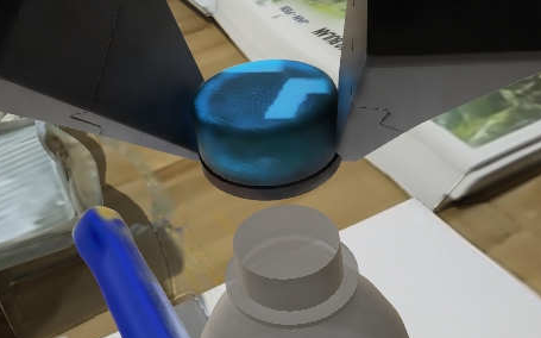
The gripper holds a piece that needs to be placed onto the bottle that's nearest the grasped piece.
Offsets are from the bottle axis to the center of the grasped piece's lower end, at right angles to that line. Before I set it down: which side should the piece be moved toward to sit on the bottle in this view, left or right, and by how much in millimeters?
Right, 1.4 millimeters

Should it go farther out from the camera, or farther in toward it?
Farther in toward the camera, 2.6 mm.
